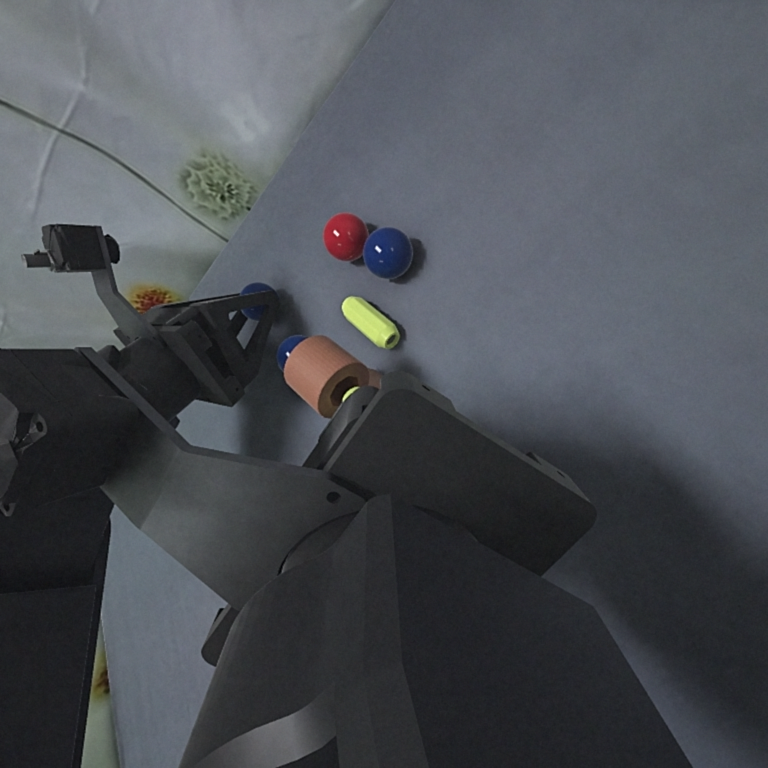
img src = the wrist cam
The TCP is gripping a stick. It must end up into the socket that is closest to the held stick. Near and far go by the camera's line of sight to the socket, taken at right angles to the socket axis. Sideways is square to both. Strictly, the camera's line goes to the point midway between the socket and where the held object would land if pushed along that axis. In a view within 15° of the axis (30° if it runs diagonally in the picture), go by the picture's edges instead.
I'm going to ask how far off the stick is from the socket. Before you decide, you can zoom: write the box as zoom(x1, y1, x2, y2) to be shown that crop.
zoom(310, 340, 410, 440)
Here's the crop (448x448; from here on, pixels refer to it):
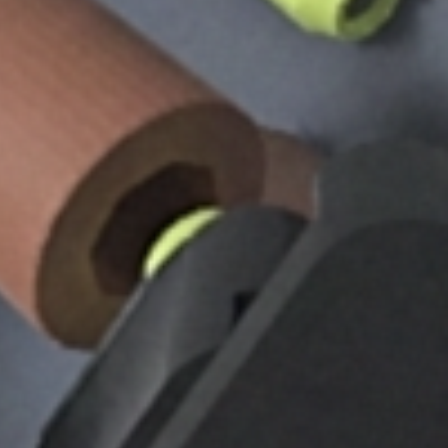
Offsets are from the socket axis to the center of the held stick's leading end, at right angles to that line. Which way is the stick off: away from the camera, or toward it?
away
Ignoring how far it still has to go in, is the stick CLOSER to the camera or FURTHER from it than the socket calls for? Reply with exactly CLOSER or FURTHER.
FURTHER
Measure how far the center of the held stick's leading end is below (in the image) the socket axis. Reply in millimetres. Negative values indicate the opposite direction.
-0.8
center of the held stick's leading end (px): (191, 252)
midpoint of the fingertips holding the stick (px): (314, 381)
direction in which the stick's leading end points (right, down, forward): [-0.59, -0.59, 0.54]
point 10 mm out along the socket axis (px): (207, 274)
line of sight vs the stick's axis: 55°
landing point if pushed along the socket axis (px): (165, 230)
